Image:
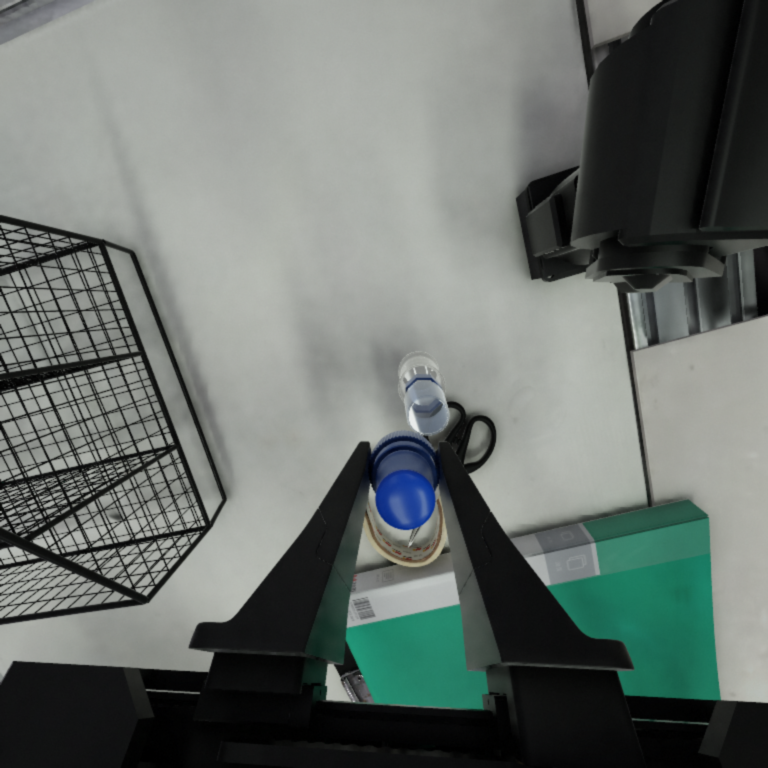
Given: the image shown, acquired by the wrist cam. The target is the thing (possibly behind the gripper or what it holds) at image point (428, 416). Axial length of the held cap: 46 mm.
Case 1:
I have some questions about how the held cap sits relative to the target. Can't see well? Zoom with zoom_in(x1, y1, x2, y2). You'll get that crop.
zoom_in(290, 350, 550, 610)
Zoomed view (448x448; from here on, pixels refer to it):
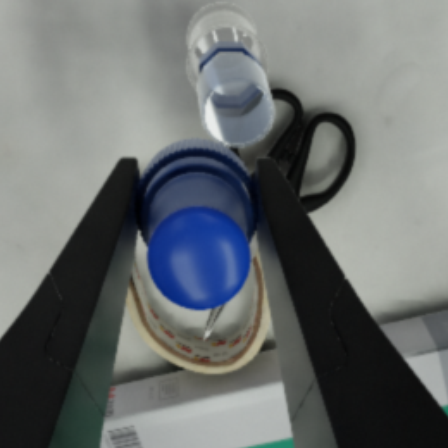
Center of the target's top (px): (237, 114)
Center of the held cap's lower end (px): (196, 195)
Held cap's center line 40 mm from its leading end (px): (198, 250)
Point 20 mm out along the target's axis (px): (243, 140)
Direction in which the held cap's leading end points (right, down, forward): [0.05, -0.01, 1.00]
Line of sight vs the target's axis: 19 deg
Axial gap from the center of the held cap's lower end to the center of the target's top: 25 mm
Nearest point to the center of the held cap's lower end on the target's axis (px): (244, 147)
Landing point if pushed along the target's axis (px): (196, 156)
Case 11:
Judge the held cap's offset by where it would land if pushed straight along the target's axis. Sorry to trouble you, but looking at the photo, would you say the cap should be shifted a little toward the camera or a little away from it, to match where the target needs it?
toward
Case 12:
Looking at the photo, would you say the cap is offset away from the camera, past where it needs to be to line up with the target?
Yes
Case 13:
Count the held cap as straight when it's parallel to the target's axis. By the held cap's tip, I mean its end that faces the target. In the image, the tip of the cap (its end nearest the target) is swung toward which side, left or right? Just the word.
left
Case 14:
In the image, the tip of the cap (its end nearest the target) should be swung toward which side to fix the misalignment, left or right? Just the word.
right
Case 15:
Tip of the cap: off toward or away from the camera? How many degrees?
Away, 12°
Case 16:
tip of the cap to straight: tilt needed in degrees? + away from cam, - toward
-12°
